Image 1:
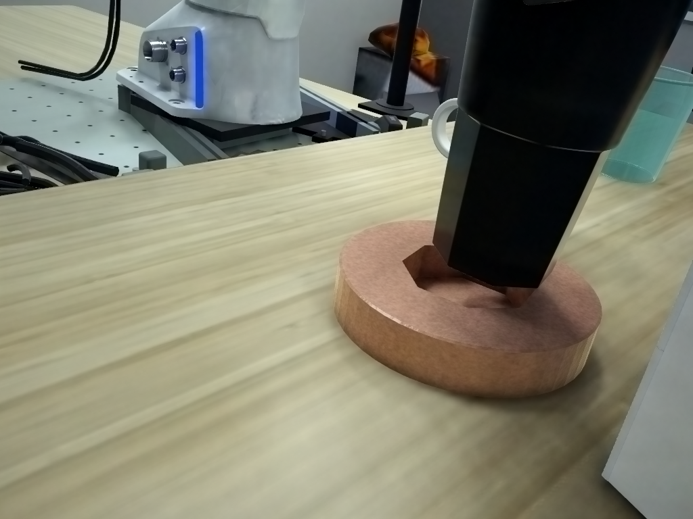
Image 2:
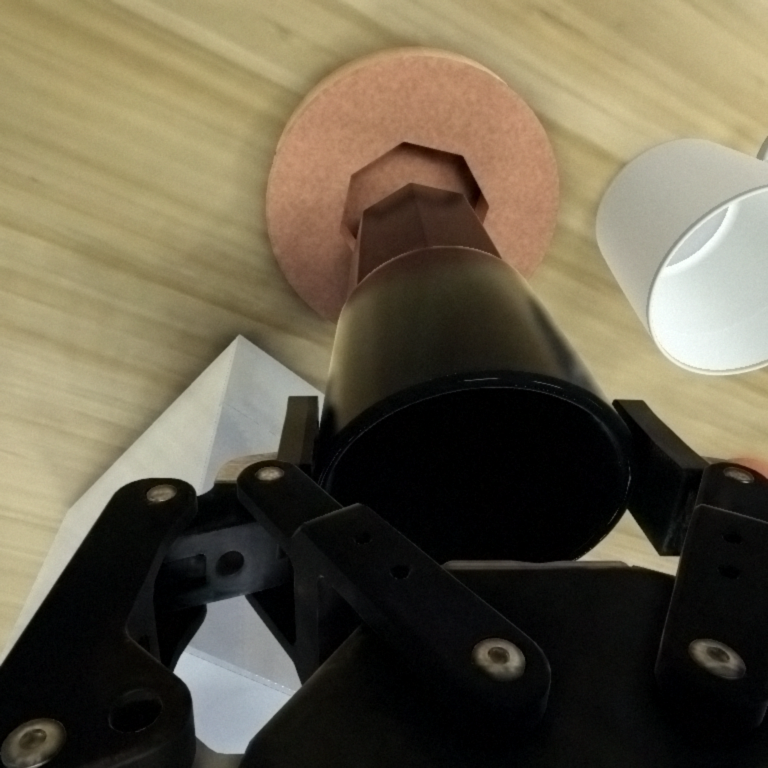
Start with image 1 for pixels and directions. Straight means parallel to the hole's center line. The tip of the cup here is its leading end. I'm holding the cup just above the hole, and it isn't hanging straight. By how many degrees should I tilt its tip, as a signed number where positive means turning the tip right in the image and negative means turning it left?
3°
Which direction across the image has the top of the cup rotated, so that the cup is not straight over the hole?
Right
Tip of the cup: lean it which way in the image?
Right
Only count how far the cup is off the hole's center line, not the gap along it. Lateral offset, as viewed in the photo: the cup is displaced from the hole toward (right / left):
Right
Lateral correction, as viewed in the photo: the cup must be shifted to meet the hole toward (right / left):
Left
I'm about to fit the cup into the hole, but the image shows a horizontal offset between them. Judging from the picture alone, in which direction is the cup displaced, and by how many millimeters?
Right, 8 mm.
